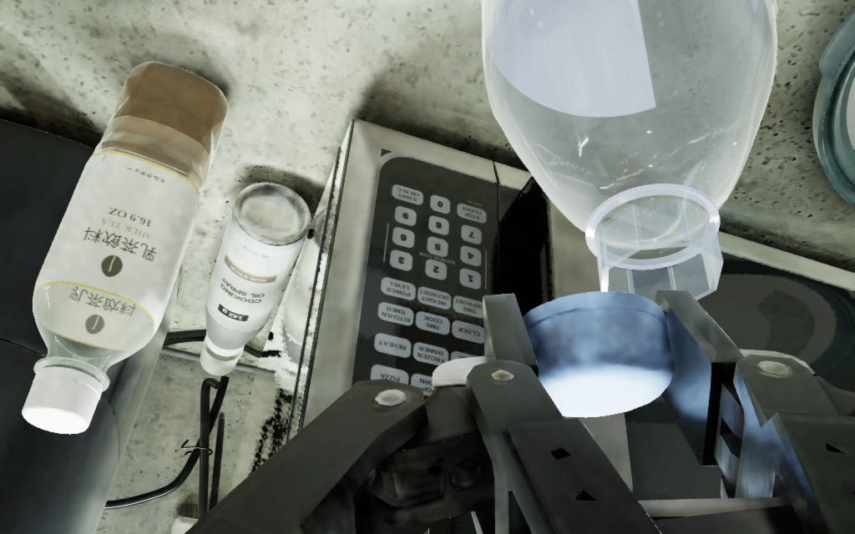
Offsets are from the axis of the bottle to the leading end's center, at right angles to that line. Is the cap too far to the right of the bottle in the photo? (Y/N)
N

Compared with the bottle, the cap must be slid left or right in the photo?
Right

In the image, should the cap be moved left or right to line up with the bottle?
Right

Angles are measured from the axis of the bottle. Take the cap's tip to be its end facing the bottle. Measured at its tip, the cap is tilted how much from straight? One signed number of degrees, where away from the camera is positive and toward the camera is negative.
-5.6°

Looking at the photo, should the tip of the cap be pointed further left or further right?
It should be pointed further right.
